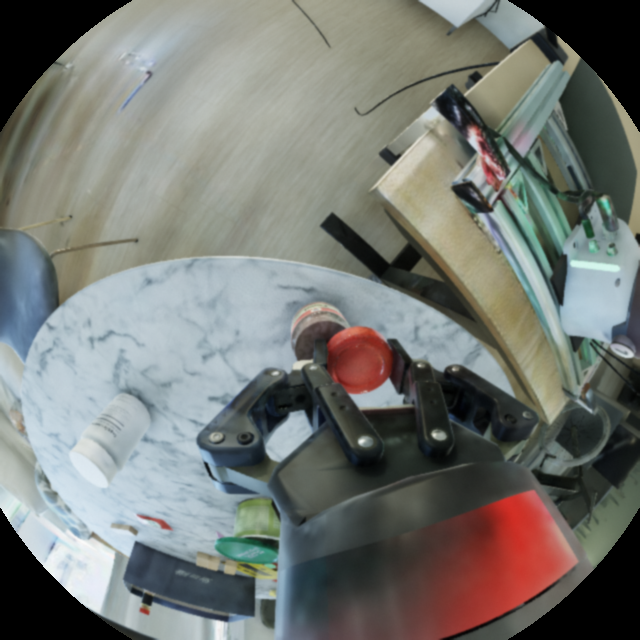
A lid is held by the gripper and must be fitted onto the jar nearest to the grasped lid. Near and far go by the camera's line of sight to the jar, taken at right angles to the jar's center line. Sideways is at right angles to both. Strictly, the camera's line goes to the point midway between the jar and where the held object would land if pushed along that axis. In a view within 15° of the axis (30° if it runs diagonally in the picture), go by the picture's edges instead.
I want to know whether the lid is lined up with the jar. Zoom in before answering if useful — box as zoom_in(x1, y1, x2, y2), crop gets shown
zoom_in(270, 260, 440, 430)
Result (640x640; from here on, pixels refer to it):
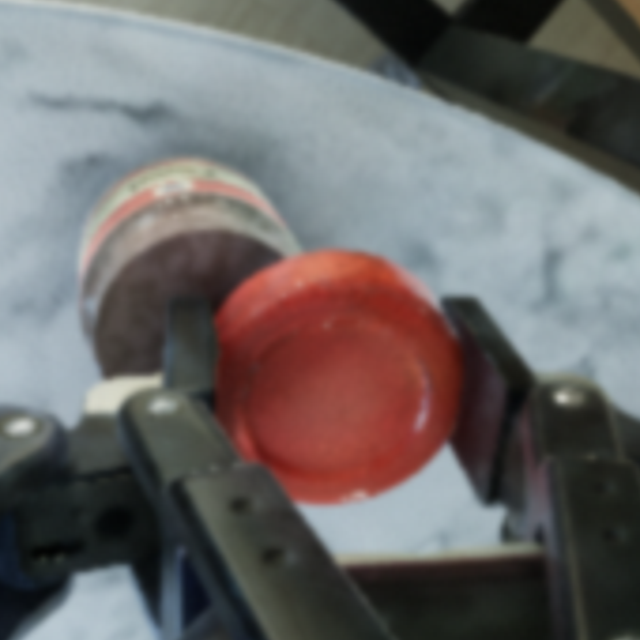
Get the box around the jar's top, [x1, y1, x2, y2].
[93, 229, 316, 435]
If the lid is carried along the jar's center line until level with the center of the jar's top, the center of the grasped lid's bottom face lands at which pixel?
(318, 347)
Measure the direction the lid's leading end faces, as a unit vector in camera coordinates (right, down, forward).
[0.00, -0.38, 0.92]
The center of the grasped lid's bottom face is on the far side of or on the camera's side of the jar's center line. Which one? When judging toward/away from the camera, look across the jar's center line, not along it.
Far side
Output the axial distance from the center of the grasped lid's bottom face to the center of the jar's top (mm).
7.3
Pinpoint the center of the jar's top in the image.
(206, 337)
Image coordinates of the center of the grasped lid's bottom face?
(327, 364)
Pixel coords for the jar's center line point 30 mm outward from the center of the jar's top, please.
(231, 416)
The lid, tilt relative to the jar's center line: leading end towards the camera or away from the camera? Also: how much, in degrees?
2.8° towards
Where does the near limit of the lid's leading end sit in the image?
(282, 259)
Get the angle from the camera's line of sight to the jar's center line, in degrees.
24.4
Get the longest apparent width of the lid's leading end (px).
250
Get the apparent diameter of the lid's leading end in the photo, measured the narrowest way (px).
212
